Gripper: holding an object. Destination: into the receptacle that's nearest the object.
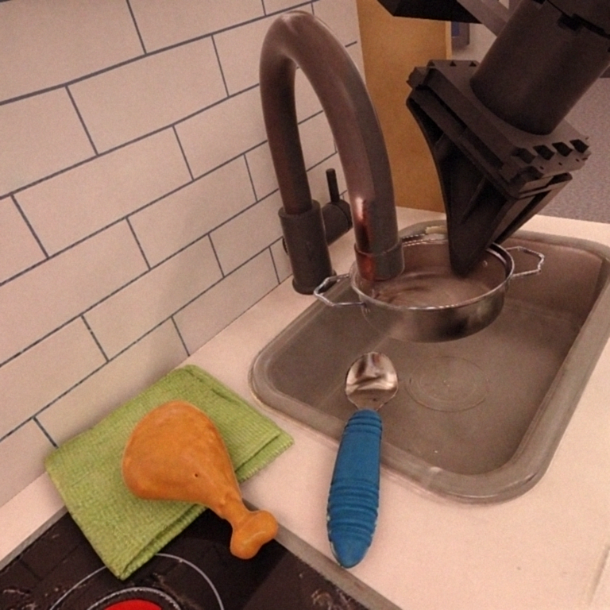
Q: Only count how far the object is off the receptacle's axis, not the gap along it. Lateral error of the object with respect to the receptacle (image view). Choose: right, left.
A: Left

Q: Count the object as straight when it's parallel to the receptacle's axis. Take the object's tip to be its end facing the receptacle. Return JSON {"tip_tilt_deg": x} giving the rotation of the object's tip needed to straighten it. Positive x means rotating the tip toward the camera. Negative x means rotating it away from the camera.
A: {"tip_tilt_deg": -5}

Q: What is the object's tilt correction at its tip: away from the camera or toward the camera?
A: The tip needs 5° away from the camera.

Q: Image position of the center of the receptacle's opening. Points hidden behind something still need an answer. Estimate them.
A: (443,310)

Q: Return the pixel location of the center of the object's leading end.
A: (430,307)

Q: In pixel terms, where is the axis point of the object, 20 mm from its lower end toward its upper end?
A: (428,281)

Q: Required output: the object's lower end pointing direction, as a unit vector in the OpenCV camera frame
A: [0.18, 0.85, 0.50]

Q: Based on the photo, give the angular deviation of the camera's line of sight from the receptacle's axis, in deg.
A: 53

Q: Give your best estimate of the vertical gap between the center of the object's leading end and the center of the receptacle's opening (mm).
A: 3.6

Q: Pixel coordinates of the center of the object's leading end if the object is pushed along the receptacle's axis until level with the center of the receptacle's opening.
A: (430,311)
